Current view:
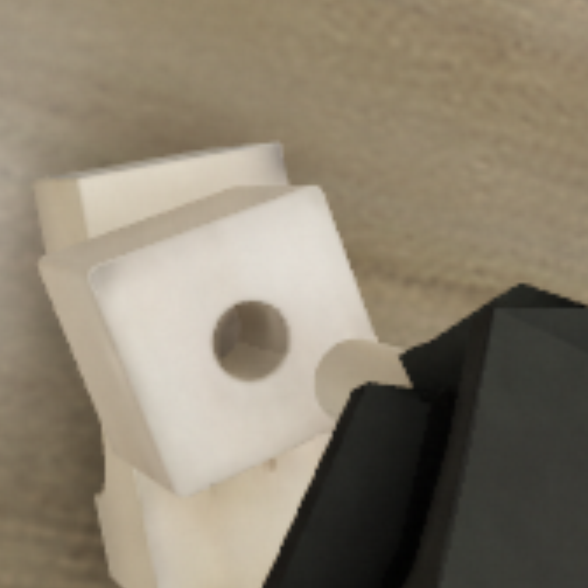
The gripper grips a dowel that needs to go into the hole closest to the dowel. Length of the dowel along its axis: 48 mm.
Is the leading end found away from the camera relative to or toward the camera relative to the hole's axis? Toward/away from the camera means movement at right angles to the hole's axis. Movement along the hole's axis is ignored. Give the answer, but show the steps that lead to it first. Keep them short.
Leading end at (353,381), hole at (252,341)
Gap along the axis ≈ 19.8 mm
Pushed straight in, it lands at (285,361)
Its miss has a component of 37.4 px away from the camera
Scale that way ≈ 7.9 px/mm
Offset = 37.4 / 7.9 = 4.7 mm
So: away

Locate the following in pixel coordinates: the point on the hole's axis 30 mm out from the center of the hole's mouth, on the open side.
(356,369)

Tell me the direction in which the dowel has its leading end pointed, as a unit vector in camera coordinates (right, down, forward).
[-0.42, -0.05, 0.91]
